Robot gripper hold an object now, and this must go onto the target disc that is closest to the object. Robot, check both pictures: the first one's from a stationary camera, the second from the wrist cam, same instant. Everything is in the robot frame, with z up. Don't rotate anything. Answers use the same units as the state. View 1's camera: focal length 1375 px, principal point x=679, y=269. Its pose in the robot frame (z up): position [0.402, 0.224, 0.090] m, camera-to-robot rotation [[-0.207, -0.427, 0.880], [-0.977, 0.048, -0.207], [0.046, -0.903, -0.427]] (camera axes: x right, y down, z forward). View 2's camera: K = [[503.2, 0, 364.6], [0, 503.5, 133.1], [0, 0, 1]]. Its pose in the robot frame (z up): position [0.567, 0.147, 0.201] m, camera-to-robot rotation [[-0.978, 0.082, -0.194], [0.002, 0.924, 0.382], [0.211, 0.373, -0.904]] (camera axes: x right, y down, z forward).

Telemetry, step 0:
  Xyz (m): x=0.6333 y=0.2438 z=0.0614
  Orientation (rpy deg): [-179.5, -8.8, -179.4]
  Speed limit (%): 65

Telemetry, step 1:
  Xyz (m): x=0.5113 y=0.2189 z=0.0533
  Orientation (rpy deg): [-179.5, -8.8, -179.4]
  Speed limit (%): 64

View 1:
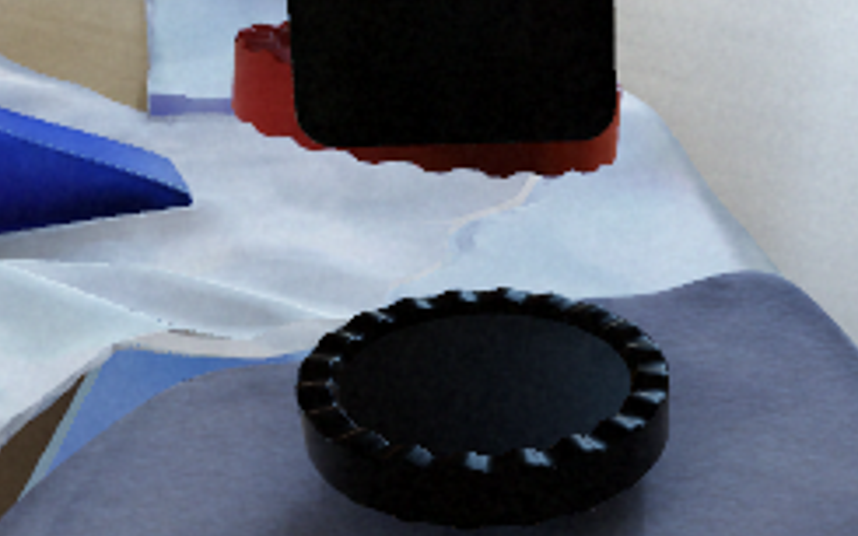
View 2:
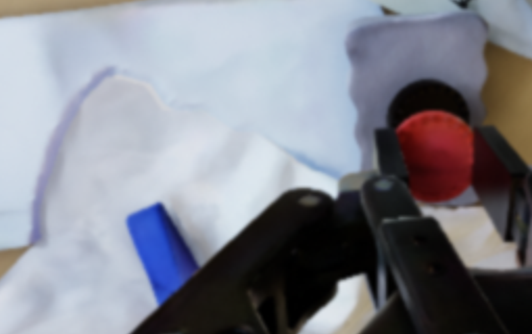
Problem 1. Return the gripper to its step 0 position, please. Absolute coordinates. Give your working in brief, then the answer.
Now at x=0.5113 y=0.2189 z=0.0533
Move by x=0.1220 y=0.0249 z=0.0081
x: 0.5113 + 0.1220 = 0.6333
y: 0.2189 + 0.0249 = 0.2438
z: 0.0533 + 0.0081 = 0.0614
Final answer: x=0.6333 y=0.2438 z=0.0614
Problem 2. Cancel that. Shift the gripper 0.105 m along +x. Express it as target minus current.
x=0.1050 y=0.0000 z=0.0000
